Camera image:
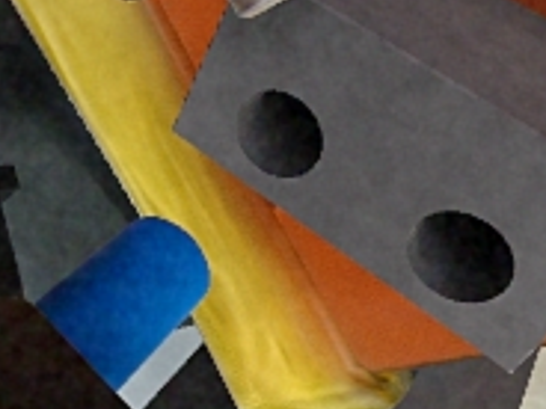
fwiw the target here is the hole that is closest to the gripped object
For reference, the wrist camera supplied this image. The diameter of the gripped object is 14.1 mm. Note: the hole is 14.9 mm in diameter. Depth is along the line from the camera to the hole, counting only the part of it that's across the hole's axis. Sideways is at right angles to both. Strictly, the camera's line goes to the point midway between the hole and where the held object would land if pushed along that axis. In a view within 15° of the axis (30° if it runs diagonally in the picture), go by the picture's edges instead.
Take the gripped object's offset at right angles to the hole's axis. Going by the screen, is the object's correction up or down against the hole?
The correction is up on the screen.
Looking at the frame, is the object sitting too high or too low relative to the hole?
Too low
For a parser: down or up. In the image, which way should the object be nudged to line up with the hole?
up
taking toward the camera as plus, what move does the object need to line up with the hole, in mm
+8.0 mm
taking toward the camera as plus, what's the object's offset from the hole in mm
-8.0 mm
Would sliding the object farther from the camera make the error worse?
Yes
